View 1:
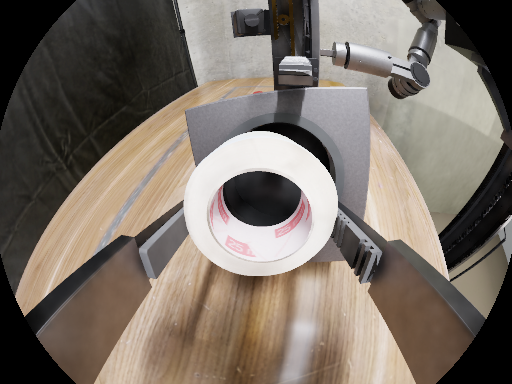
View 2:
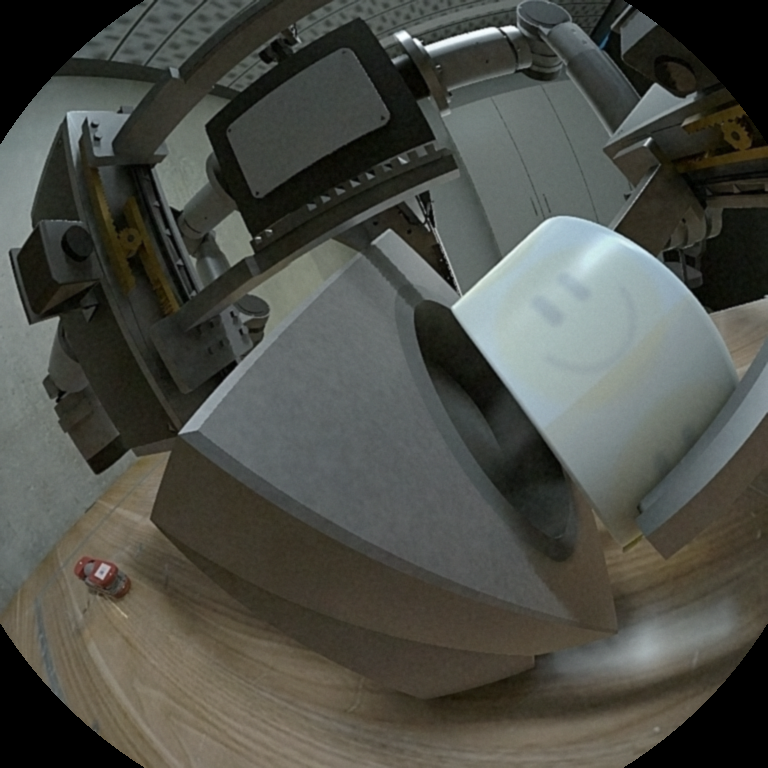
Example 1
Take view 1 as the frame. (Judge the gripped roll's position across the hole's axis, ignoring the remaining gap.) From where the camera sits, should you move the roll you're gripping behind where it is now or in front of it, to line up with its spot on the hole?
In front
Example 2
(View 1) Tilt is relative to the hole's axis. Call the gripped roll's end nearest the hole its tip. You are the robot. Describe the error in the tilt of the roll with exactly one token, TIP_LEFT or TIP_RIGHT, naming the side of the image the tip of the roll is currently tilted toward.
TIP_LEFT
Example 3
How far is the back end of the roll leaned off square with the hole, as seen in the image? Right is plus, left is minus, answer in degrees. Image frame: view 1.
9°
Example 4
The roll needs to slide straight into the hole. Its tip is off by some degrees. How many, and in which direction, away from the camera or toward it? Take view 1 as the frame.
3 degrees, away from the camera.
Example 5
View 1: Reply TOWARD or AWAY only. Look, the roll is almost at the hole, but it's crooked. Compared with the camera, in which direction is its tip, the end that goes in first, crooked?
AWAY
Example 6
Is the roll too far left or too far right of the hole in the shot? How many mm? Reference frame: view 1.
Left, 7.2 mm
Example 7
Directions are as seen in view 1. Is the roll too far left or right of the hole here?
left
